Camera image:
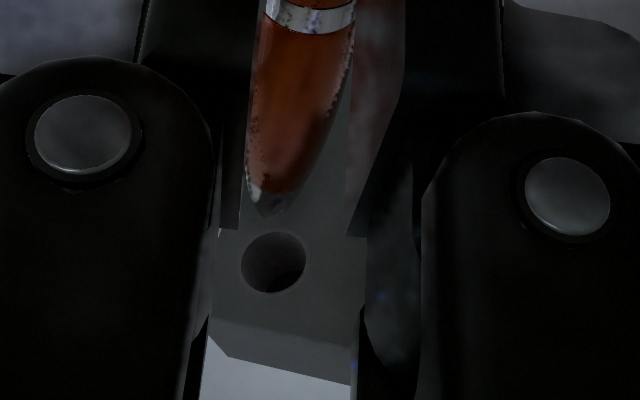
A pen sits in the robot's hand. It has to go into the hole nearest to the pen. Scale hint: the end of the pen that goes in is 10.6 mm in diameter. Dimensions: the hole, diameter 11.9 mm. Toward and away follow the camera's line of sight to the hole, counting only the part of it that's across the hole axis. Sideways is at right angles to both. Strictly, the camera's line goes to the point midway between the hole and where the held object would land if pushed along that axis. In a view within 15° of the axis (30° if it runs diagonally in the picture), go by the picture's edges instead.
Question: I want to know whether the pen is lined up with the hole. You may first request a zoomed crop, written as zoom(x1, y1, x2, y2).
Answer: zoom(90, 110, 380, 400)
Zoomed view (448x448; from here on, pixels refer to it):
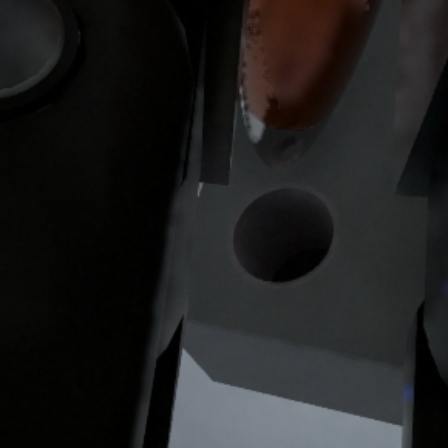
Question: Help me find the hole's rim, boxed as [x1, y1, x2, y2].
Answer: [233, 188, 333, 282]
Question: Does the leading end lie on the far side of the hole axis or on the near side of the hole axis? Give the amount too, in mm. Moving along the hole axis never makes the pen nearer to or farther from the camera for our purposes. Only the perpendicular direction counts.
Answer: Far side, 4.4 mm
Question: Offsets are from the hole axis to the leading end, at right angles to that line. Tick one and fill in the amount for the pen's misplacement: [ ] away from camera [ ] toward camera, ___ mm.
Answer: Away from camera, 4.4 mm
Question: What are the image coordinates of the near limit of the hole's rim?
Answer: x=304, y=275
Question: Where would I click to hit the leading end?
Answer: x=277, y=154
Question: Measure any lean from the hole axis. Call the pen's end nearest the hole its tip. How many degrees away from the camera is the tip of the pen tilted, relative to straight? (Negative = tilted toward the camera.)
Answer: 11°
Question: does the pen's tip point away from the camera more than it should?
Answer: yes
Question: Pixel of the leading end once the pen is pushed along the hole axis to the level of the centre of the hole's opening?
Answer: x=294, y=190
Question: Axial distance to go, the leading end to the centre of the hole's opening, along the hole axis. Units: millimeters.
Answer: 8.6 mm
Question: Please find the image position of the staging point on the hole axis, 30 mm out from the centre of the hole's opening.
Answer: x=207, y=96
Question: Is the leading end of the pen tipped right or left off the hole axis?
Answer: Left
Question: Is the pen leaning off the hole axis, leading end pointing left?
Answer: Yes
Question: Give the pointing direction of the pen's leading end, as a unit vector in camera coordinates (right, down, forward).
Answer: [-0.15, 0.46, 0.88]
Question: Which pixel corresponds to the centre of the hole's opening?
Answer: x=283, y=234
